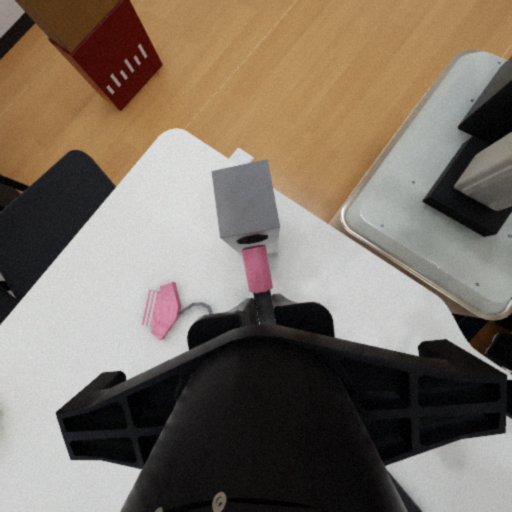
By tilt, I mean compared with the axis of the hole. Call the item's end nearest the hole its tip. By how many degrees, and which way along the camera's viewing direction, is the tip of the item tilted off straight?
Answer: 16° toward the camera

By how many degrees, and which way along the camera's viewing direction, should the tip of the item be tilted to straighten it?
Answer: 16° away from the camera

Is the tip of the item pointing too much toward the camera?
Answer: Yes
